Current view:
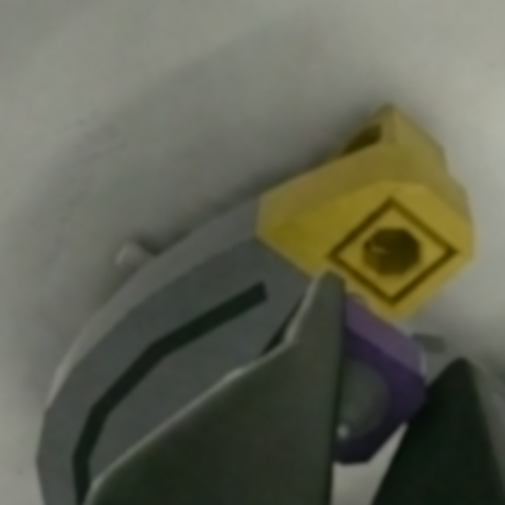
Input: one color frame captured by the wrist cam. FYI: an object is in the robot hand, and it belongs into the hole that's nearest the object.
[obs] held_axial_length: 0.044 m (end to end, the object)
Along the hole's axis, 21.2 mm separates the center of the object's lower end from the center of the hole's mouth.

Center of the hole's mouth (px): (391, 254)
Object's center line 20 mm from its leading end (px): (346, 355)
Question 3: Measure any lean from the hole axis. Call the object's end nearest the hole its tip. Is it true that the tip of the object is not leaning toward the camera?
Yes
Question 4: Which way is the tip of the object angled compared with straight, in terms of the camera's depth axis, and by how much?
Away from the camera, 12°
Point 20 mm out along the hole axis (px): (396, 314)
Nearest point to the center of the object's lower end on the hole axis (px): (396, 318)
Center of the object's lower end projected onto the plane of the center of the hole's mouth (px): (348, 239)
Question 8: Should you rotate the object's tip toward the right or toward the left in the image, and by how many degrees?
Toward the left, 2°
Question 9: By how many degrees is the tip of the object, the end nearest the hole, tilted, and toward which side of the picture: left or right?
2° to the right
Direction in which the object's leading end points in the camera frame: [0.03, -0.44, 0.90]
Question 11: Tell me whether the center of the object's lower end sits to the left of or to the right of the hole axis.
Left
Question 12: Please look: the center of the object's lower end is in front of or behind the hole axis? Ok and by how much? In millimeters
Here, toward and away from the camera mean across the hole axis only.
4.2 mm in front
